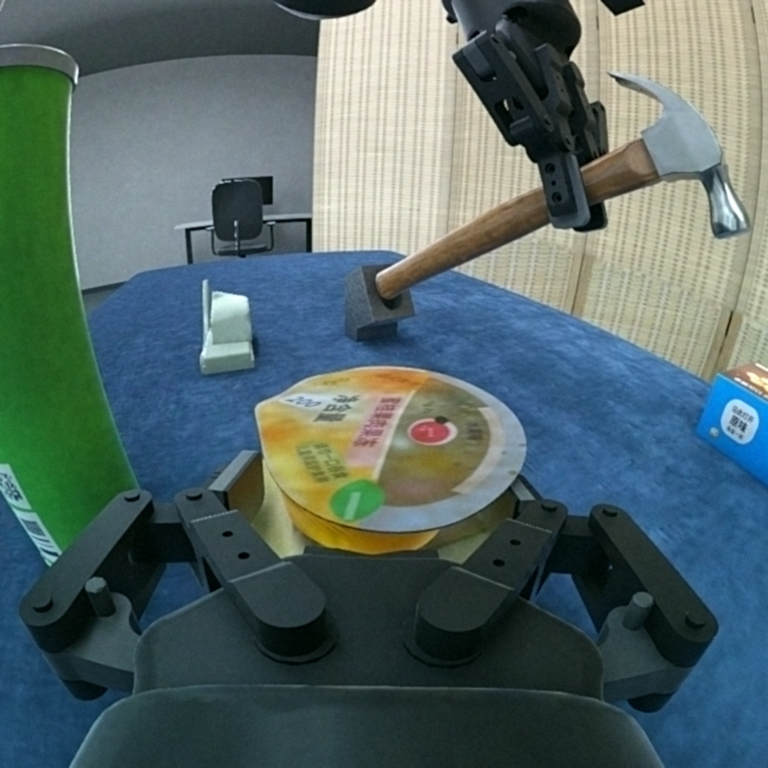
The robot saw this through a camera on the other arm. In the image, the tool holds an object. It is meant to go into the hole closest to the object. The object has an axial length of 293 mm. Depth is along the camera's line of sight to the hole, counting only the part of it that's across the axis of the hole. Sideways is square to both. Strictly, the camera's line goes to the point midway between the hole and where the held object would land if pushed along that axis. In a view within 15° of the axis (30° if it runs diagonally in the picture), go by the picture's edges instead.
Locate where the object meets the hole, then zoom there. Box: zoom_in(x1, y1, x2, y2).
zoom_in(350, 250, 460, 360)
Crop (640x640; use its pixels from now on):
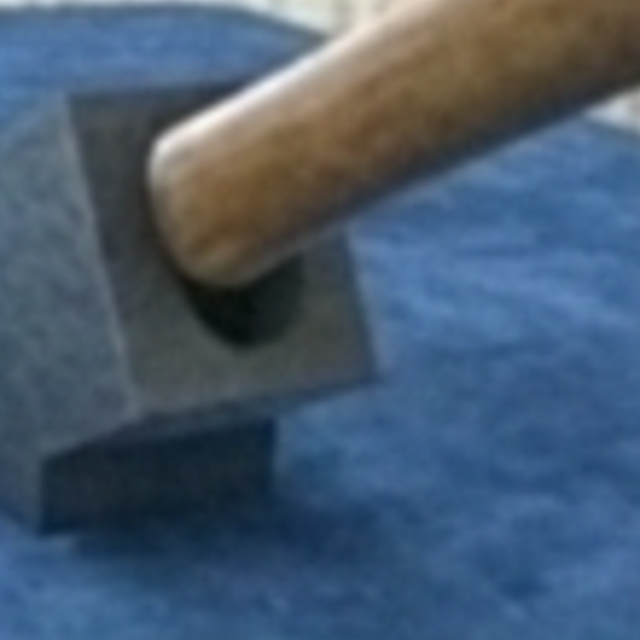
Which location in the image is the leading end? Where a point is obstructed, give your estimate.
x=203, y=209
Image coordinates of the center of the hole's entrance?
x=236, y=253
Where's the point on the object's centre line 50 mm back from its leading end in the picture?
x=381, y=111
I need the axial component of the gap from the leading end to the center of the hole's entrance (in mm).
2.9 mm
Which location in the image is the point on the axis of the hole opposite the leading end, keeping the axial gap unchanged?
x=245, y=249
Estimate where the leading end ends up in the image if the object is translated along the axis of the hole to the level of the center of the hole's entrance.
x=194, y=214
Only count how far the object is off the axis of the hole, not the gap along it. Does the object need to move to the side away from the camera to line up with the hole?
Yes
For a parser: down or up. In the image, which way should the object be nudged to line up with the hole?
down
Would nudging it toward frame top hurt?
Yes
